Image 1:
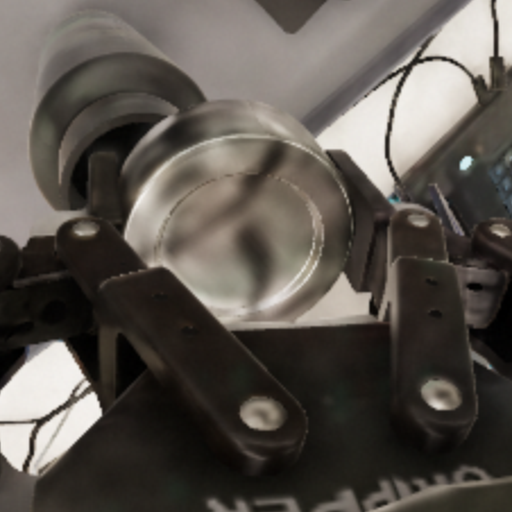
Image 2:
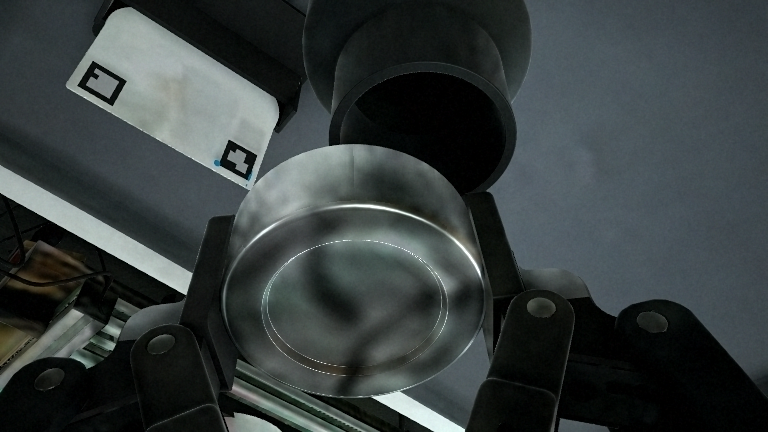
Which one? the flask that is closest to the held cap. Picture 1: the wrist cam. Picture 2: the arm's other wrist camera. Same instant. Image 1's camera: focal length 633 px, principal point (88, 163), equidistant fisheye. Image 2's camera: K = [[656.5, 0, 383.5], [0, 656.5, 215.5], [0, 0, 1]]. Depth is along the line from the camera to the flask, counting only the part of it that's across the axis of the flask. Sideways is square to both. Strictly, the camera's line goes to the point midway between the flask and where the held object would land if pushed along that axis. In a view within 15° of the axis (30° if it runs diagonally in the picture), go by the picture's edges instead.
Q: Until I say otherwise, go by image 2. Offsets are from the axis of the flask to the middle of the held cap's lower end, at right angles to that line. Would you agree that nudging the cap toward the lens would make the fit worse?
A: No
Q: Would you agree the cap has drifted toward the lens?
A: No
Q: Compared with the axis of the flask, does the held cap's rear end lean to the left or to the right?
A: right
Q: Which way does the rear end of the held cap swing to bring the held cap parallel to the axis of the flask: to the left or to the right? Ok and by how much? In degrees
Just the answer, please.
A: left, 3.4°
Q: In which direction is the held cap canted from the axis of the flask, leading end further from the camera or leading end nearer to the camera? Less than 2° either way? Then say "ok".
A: further
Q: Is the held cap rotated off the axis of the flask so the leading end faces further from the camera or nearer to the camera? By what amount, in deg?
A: further, 7.8°
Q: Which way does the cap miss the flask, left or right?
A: left
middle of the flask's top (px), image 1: (141, 192)
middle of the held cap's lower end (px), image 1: (224, 202)
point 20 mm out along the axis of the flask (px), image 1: (151, 218)
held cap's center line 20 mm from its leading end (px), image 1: (238, 243)
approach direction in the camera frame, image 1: [-0.06, -0.31, 0.95]
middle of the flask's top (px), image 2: (422, 144)
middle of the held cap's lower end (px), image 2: (353, 247)
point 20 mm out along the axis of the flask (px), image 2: (425, 195)
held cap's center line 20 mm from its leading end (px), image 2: (354, 305)
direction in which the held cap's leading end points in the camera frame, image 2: [-0.05, -0.58, 0.81]
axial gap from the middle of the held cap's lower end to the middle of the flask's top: 28.9 mm
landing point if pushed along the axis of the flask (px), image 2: (358, 170)
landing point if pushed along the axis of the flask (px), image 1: (199, 167)
